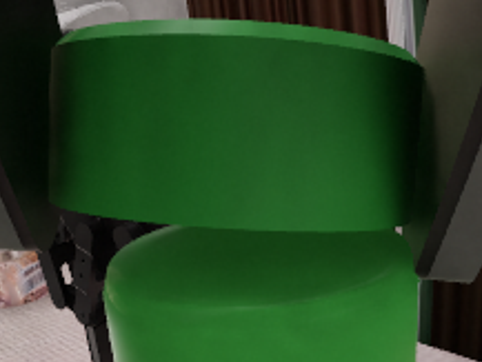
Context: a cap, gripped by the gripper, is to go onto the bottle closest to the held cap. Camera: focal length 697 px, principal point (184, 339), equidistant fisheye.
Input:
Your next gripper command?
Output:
Swing the cap's top 8° to the left and 8° toward the viewer, pivoting on its bottom. Move the cap 2.6 mm to the right and 4.7 mm toward the viewer. Then slide it straight on.
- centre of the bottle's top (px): (258, 250)
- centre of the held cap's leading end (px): (230, 201)
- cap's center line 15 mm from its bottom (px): (237, 66)
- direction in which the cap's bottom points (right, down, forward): [-0.04, 0.95, 0.31]
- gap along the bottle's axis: 4.5 mm
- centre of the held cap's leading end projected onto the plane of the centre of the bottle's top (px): (233, 238)
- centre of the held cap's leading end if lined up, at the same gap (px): (255, 210)
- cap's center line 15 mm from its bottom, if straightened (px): (217, 66)
